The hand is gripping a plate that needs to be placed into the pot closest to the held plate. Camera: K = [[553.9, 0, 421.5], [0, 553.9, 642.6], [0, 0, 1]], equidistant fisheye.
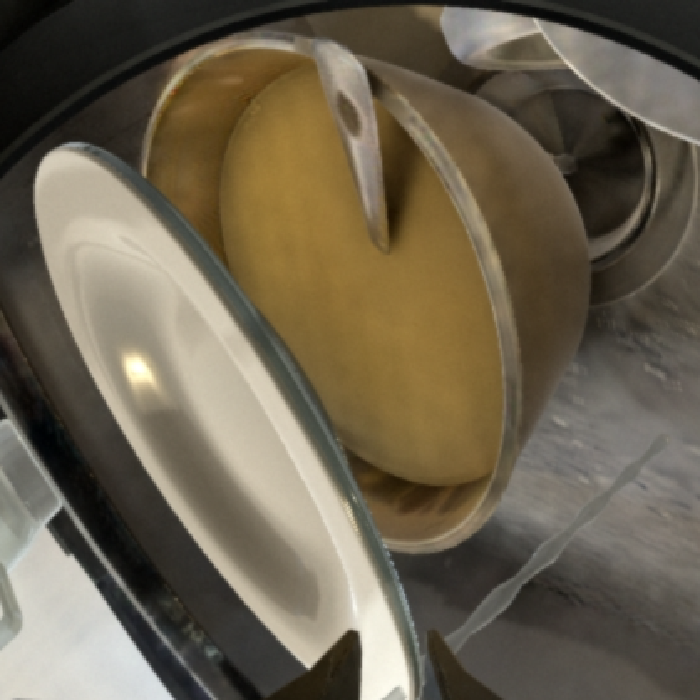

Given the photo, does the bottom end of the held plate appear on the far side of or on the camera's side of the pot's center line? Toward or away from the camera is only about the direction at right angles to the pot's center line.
Far side
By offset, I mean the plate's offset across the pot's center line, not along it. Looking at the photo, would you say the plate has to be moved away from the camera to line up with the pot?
No
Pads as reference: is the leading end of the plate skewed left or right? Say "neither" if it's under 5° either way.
Right
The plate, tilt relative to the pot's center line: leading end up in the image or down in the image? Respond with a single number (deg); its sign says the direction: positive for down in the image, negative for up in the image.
-1
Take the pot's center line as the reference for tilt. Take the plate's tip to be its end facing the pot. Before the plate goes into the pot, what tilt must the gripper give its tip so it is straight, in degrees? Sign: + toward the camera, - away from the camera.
-3°
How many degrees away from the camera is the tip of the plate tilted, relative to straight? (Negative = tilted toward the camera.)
-3°
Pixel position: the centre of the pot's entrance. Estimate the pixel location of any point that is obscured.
[276, 320]
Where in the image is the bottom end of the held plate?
[253, 418]
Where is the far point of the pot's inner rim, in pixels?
[202, 374]
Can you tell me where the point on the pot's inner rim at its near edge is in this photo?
[463, 212]
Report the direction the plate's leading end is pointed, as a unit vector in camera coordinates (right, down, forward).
[0.72, -0.63, 0.31]
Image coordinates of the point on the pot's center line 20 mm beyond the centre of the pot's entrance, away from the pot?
[227, 345]
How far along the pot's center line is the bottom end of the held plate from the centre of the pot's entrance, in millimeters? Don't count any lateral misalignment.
22.5 mm
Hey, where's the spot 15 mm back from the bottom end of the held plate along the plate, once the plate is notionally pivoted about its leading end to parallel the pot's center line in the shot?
[217, 440]
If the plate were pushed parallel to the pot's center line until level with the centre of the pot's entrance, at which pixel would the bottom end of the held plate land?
[304, 388]
